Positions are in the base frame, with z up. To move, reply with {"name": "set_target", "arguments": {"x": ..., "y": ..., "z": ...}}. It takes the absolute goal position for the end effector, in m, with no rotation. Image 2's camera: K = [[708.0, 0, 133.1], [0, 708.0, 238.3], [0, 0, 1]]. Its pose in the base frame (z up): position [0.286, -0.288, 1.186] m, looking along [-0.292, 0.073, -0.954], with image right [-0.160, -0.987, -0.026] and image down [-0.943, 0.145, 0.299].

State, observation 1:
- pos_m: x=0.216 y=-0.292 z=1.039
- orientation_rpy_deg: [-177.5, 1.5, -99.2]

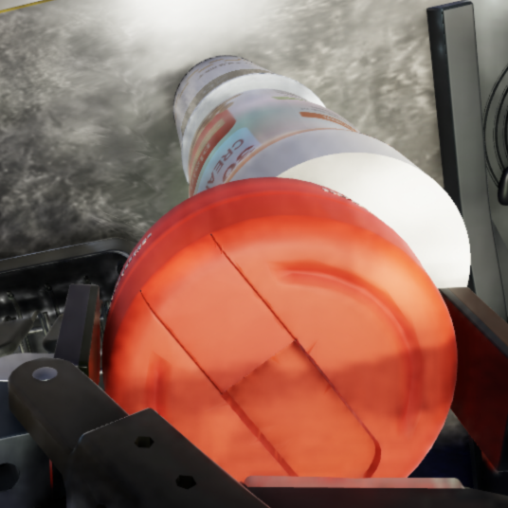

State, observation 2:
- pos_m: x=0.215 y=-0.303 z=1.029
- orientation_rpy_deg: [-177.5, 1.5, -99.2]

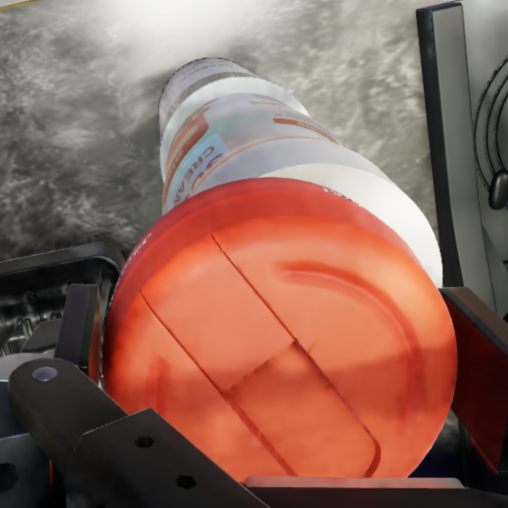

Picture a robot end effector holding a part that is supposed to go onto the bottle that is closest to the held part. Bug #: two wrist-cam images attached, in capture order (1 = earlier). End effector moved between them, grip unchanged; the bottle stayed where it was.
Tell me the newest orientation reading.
[-177.5, 1.5, -99.2]
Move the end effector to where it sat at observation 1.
{"name": "set_target", "arguments": {"x": 0.216, "y": -0.292, "z": 1.039}}
